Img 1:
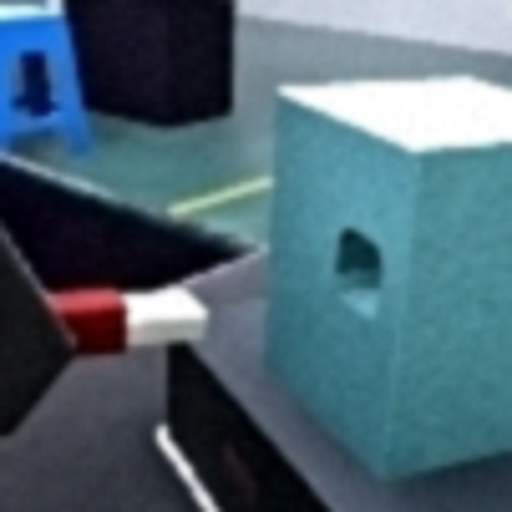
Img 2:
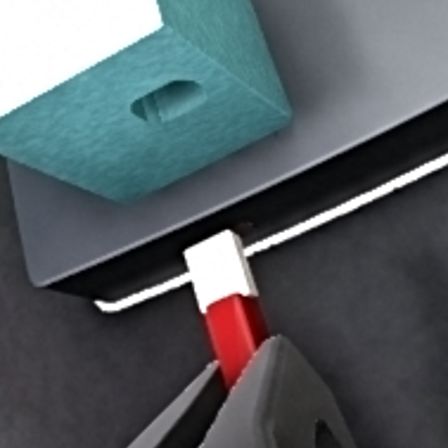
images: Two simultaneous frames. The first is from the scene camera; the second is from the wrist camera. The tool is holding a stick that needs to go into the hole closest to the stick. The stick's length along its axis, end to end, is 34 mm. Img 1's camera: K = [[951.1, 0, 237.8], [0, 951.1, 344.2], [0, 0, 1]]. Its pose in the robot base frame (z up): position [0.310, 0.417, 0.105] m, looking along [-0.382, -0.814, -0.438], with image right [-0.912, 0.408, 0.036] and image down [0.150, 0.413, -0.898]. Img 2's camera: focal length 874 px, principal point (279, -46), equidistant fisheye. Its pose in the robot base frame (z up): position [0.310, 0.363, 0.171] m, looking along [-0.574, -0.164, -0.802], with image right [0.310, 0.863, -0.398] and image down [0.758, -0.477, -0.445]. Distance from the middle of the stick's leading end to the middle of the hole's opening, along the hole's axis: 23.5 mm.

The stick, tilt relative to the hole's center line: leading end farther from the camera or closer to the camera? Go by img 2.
farther
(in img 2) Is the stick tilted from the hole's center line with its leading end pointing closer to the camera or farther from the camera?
farther
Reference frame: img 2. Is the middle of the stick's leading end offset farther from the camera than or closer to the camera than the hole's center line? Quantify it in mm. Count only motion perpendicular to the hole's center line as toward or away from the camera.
farther, 4 mm
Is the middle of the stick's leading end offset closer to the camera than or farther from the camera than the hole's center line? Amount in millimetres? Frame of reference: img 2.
farther, 4 mm
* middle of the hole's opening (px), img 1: (358, 272)
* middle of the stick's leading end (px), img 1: (194, 315)
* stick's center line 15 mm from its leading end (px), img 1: (83, 324)
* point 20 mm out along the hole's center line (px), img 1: (224, 290)
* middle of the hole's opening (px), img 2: (169, 101)
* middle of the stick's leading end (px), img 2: (212, 243)
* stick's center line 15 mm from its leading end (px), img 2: (239, 332)
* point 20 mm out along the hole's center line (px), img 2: (203, 214)
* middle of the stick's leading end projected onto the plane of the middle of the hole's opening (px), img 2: (172, 113)
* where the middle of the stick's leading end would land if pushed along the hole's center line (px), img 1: (349, 292)
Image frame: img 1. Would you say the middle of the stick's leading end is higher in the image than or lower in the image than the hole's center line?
lower
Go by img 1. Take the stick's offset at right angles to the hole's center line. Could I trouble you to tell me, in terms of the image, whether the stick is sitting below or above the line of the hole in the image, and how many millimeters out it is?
Below, 3 mm
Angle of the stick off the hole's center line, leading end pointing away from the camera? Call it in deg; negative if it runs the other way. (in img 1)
+3
